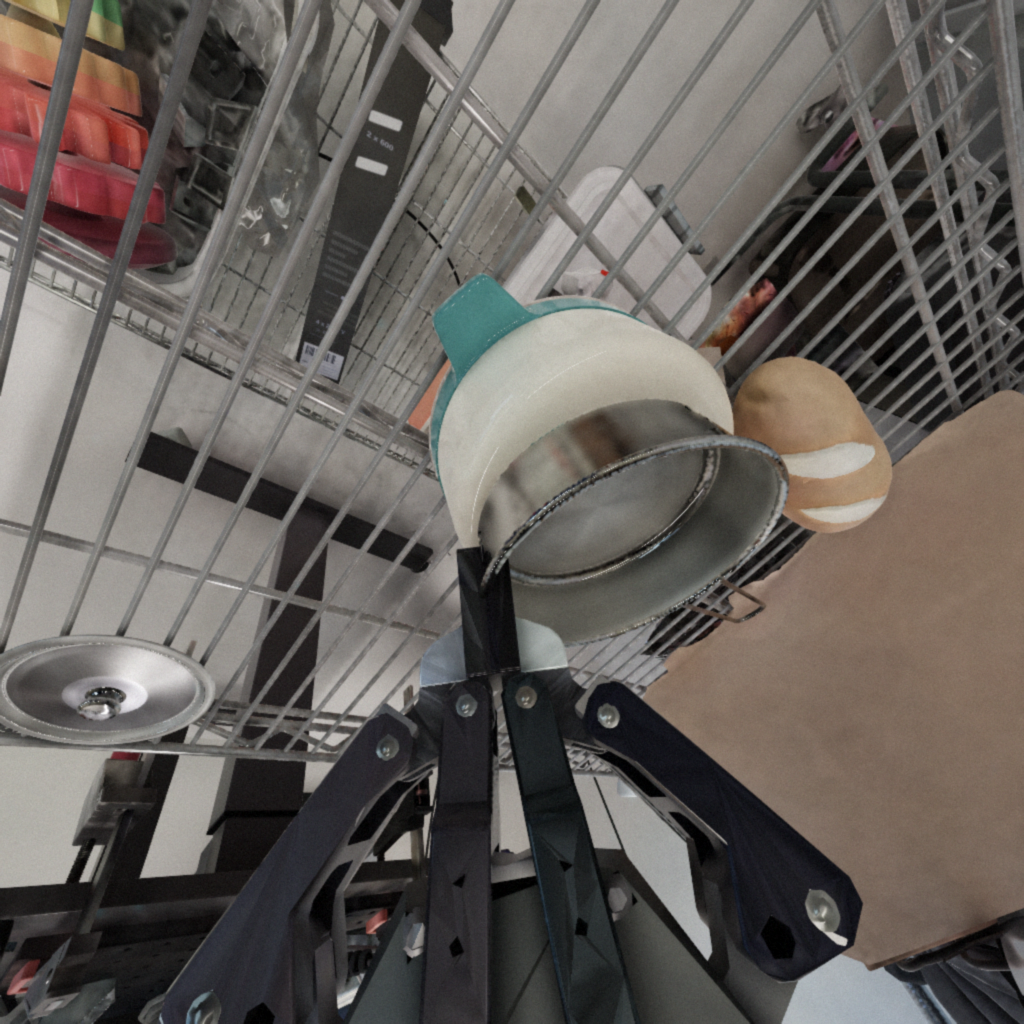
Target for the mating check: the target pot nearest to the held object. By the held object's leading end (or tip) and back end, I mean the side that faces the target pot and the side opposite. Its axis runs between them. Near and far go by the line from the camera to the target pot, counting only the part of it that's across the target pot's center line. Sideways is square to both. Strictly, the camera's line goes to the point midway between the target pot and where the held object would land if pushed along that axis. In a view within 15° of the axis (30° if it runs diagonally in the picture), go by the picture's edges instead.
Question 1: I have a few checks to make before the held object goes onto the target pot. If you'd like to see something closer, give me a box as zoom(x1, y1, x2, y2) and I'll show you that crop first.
zoom(230, 180, 850, 800)
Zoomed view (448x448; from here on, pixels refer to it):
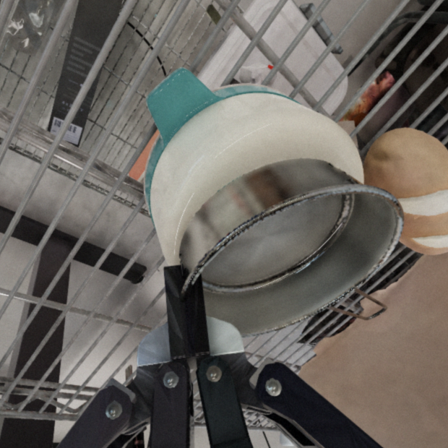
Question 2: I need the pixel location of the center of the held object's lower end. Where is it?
(265, 233)
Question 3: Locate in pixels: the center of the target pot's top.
(272, 229)
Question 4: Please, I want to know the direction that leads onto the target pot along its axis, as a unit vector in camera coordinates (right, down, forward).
[-0.27, -0.57, 0.77]
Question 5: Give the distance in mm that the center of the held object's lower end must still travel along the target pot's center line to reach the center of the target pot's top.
13 mm
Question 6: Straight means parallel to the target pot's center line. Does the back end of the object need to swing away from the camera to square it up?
No
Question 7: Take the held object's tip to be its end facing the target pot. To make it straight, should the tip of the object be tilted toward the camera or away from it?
The tip should be tilted 10° away from the camera.
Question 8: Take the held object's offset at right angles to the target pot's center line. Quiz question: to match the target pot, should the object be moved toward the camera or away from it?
Away from it
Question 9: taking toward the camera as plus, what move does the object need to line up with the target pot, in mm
-13 mm
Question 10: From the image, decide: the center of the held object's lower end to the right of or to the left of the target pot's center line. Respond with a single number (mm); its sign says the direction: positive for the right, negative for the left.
-4
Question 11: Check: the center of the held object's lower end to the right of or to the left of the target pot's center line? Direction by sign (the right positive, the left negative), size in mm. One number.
-4
